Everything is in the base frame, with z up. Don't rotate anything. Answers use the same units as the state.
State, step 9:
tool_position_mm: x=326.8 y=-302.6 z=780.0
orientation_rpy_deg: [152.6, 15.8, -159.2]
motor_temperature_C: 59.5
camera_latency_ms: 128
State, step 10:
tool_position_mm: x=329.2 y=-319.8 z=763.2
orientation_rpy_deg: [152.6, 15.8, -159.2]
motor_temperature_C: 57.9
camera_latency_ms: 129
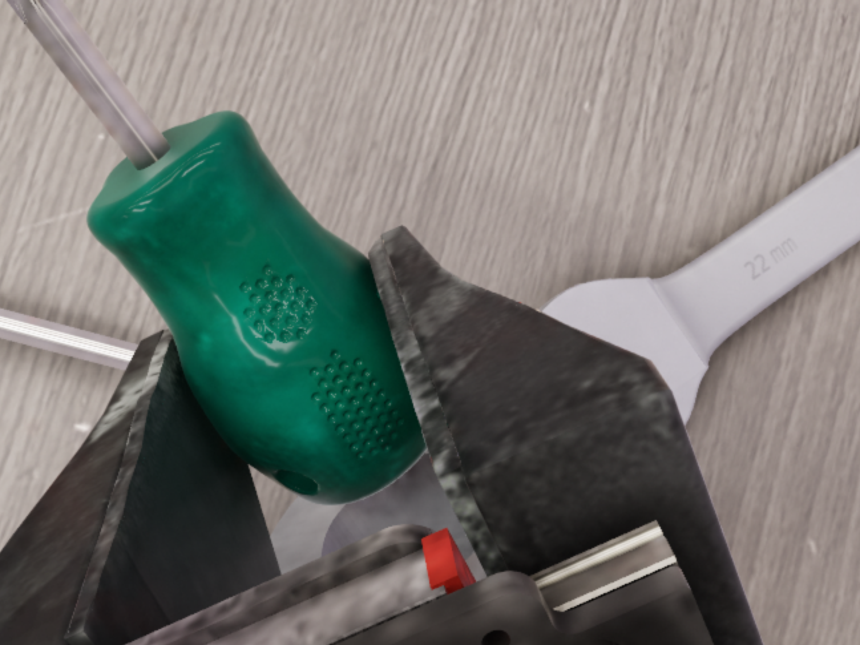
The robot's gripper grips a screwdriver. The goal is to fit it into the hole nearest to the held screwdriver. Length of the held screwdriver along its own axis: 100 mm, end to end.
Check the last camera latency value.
129 ms
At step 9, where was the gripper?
x=326.8 y=-302.6 z=780.0
